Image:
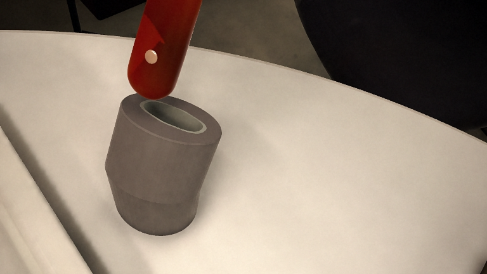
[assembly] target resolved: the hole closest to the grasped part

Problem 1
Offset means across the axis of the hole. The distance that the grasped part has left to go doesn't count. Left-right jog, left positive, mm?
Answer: -11 mm
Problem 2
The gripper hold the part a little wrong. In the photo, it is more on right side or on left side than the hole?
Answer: Left side
